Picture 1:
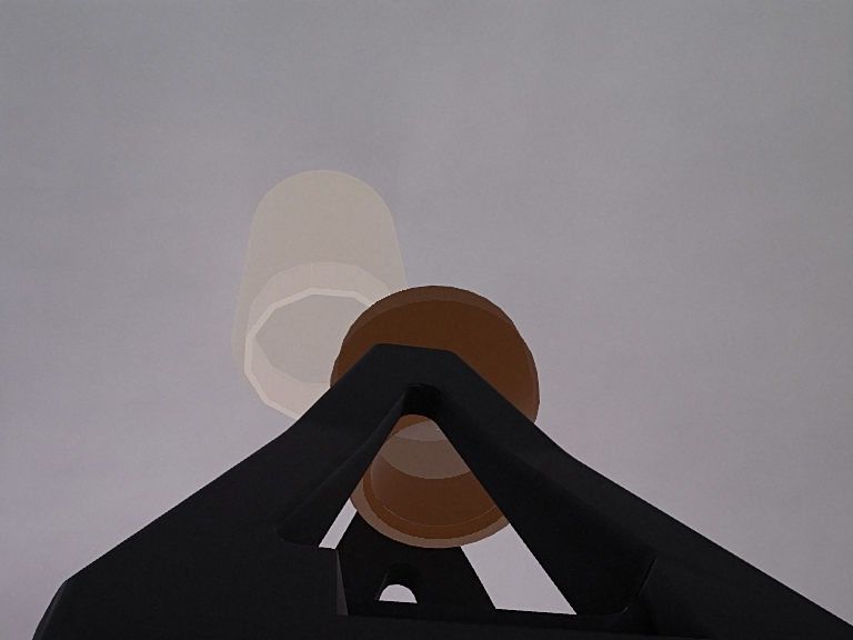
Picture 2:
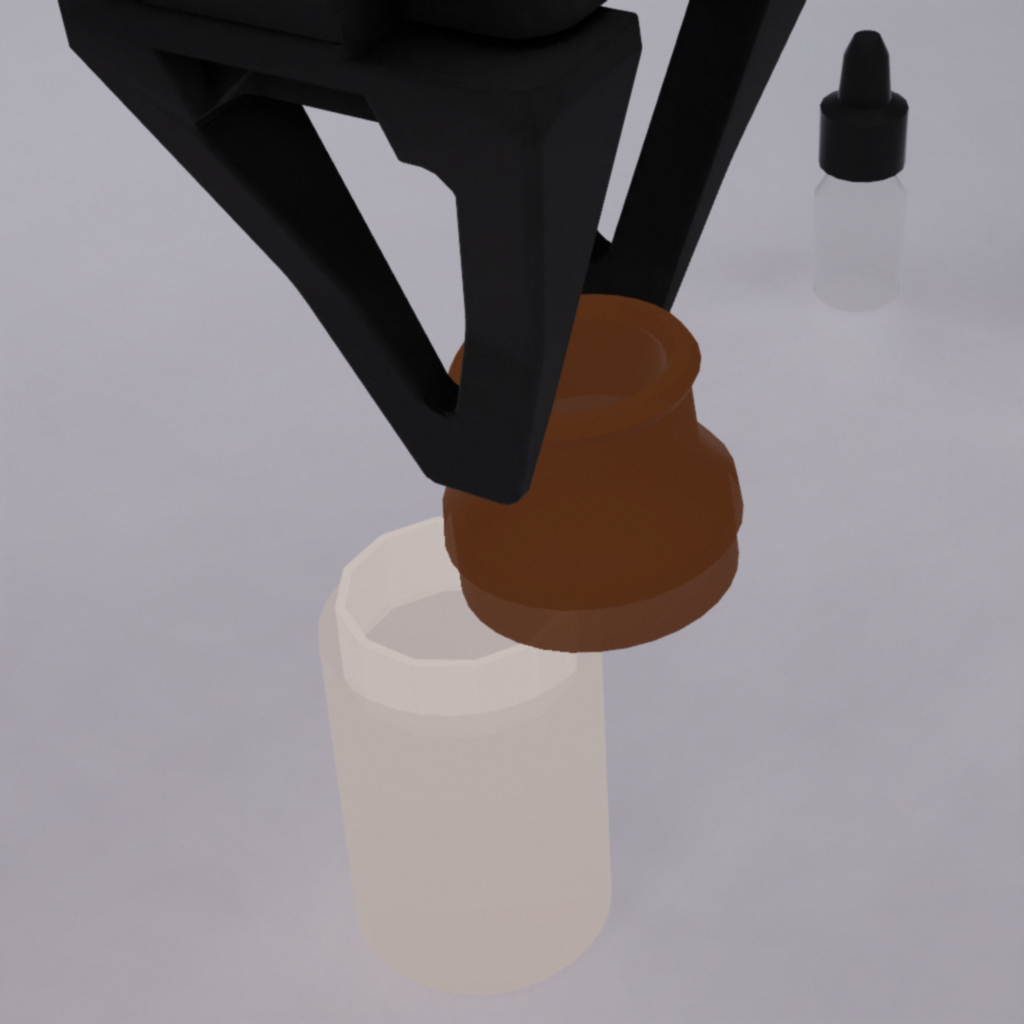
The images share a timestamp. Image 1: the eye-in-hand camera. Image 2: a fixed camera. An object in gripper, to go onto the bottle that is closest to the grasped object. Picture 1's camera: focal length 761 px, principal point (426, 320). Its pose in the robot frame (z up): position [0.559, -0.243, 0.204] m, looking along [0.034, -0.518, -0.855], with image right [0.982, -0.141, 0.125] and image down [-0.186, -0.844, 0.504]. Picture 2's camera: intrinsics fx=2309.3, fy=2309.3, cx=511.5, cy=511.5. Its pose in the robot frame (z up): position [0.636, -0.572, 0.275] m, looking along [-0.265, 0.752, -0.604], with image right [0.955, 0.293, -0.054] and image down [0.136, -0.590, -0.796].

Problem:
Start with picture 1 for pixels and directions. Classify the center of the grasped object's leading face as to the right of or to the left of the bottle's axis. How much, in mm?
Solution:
22 mm right

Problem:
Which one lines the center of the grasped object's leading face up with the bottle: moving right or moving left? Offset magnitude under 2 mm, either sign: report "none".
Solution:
Left

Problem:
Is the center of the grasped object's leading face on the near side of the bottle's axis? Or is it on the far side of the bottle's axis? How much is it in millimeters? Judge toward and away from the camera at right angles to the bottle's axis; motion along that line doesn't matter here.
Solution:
1 mm to the near side

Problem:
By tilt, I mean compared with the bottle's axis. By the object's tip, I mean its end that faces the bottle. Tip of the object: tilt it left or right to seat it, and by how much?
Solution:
Left by 4.6°

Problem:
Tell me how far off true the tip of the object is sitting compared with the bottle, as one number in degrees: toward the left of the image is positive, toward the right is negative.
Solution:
-4.6°

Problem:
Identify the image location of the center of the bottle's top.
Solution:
(326, 359)

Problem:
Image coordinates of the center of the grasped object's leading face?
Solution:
(432, 368)

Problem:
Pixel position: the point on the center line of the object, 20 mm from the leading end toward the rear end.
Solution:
(437, 429)

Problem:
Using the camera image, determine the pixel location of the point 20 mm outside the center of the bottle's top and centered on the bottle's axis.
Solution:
(327, 416)

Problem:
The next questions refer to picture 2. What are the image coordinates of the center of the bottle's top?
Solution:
(456, 588)

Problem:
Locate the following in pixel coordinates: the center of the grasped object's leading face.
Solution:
(599, 563)

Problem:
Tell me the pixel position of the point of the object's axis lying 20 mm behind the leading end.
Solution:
(583, 444)

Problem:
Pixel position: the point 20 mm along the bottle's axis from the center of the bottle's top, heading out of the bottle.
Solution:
(446, 476)

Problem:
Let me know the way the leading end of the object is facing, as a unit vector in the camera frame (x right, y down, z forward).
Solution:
[0.13, 0.81, 0.58]

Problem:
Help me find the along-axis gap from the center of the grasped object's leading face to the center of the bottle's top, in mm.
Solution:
9

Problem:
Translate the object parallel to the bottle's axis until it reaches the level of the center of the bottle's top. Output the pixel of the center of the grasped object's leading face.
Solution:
(601, 615)

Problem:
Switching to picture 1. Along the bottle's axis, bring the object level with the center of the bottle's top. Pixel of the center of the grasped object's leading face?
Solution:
(426, 344)
